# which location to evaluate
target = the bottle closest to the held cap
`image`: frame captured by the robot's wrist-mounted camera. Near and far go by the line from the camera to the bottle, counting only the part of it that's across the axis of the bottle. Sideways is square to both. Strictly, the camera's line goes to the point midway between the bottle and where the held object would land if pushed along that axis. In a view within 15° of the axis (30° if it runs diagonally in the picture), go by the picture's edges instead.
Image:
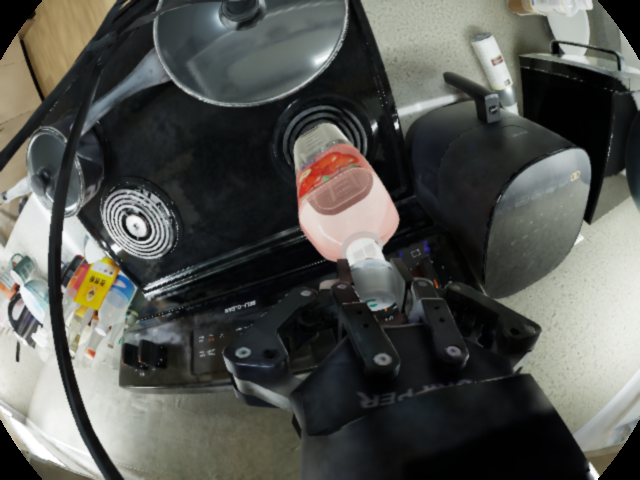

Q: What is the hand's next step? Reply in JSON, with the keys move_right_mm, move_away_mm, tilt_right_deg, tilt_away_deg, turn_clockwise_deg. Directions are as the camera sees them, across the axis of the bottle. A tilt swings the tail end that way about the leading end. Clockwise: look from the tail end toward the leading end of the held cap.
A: {"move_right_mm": 0.0, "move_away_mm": 5.6, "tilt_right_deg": 10, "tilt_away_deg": -11, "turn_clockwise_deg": 0}
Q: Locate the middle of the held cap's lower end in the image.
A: [369, 271]
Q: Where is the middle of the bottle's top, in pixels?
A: [369, 269]
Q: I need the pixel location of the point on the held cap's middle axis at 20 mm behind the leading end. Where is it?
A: [373, 298]
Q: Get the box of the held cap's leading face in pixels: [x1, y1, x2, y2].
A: [346, 258, 392, 282]
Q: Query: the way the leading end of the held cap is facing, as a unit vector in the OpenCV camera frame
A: [0.00, -0.78, 0.62]
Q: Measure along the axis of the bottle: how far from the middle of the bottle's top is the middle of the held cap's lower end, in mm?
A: 6.5 mm
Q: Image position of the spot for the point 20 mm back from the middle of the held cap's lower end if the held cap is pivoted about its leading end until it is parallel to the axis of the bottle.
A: [377, 293]
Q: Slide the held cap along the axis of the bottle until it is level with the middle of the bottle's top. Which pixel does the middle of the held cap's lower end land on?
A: [367, 264]
